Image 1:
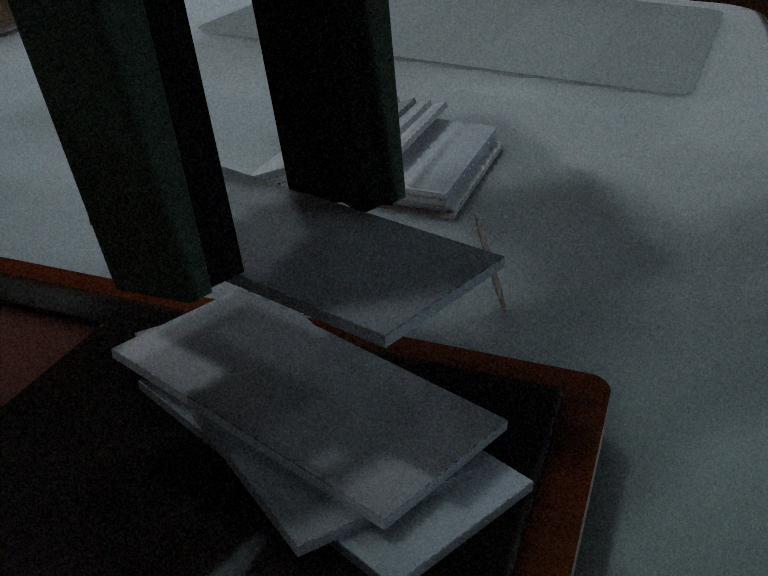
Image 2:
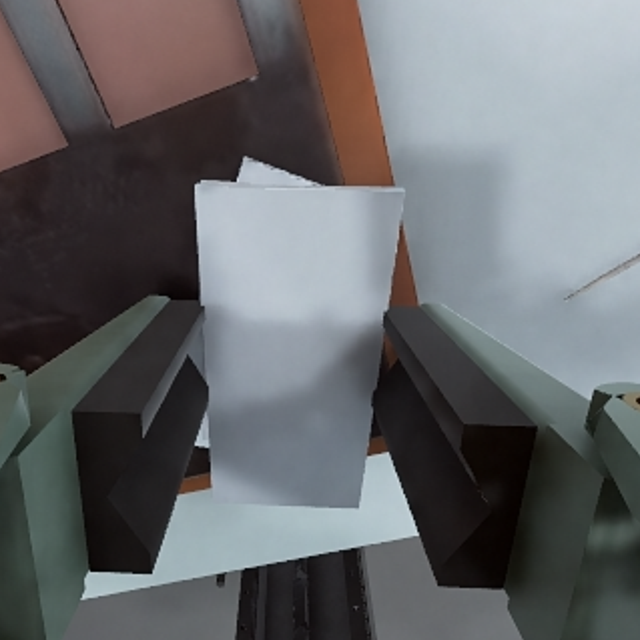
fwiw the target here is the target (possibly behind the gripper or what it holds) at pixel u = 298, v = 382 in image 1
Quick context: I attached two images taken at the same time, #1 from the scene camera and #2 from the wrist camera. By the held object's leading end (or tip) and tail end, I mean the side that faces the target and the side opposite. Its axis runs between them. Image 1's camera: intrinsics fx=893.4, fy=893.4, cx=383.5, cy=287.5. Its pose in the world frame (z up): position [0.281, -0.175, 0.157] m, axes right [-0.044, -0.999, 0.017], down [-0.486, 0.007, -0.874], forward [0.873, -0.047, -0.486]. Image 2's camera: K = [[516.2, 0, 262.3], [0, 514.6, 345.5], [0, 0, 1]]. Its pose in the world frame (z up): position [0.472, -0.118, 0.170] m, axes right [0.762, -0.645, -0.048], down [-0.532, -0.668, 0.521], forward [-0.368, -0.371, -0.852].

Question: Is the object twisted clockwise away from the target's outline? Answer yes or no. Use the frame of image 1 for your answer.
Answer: No

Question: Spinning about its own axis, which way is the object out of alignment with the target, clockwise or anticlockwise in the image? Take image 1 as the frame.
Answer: It's out anticlockwise.

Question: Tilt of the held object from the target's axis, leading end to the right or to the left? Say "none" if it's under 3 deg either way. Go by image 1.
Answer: none

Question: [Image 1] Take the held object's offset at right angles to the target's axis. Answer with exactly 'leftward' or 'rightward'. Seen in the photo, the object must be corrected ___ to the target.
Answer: rightward

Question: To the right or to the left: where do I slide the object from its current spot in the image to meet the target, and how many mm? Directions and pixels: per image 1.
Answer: To the right, 1.2 mm

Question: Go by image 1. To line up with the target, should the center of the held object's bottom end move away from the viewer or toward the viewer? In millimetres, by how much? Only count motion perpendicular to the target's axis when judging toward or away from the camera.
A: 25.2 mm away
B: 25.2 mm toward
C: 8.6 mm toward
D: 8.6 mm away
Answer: C

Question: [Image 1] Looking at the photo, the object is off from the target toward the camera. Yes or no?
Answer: No

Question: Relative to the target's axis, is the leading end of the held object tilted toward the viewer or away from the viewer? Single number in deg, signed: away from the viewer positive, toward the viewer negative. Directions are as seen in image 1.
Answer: -1

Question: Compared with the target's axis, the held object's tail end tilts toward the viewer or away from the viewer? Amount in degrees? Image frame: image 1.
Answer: 1 deg away

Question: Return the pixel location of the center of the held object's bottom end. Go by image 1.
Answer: (287, 244)

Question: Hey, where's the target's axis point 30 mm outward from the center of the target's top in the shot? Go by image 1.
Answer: (293, 244)

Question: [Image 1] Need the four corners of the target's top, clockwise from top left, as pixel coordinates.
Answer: (108, 348), (239, 286), (510, 419), (385, 522)

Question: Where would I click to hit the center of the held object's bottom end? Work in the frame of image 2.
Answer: (291, 370)

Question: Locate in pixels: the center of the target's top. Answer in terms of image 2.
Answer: (269, 335)

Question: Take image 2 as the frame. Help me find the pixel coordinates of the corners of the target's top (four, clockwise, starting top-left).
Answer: (198, 180), (362, 191), (322, 449), (201, 441)

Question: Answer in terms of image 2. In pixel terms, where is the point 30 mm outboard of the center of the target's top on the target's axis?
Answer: (264, 407)

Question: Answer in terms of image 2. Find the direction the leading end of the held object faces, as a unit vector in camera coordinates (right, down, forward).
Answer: [0.04, -0.50, 0.86]

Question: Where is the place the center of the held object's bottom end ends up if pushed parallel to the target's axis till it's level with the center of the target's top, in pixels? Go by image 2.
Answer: (291, 312)

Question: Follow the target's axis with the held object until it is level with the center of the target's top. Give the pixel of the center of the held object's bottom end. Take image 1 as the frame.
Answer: (291, 358)

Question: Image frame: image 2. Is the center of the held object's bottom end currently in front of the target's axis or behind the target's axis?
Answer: In front

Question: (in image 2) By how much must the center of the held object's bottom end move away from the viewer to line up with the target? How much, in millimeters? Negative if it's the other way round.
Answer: 6.9

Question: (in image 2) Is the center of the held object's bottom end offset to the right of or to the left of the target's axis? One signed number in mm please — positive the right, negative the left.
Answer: 5.2

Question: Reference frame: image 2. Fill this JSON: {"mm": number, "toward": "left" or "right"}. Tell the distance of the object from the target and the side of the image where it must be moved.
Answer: {"mm": 5.2, "toward": "left"}
